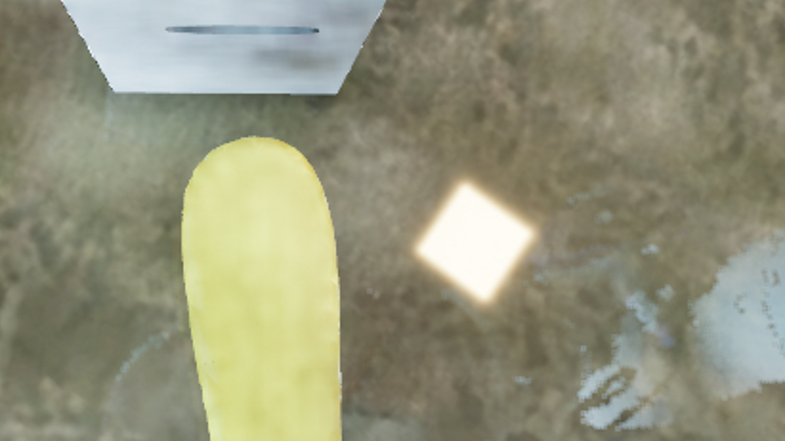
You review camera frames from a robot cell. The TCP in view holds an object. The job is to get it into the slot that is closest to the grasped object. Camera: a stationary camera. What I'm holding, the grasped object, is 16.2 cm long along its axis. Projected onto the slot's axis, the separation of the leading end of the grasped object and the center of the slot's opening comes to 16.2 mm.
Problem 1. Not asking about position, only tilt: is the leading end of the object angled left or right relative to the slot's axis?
left
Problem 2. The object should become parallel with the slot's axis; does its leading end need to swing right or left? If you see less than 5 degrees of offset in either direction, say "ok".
right
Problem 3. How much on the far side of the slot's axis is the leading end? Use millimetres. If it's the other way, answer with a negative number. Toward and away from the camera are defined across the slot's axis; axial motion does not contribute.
-0.1
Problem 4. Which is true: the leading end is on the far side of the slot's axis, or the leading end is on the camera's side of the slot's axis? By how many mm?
camera's side, 0.1 mm
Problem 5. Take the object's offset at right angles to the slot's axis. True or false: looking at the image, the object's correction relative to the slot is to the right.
False
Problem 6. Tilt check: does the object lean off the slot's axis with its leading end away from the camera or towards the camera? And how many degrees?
towards, 1 degree
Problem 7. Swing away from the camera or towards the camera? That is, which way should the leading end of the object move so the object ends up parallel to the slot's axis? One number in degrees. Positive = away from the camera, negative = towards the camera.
1
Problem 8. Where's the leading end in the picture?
(246, 137)
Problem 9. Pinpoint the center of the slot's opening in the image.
(242, 30)
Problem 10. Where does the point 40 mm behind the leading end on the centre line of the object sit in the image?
(281, 413)
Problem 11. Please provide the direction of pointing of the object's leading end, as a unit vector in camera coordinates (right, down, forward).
[-0.12, -0.98, 0.13]
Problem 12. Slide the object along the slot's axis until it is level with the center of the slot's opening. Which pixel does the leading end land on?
(247, 30)
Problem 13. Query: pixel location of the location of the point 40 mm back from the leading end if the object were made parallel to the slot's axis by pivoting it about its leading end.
(244, 416)
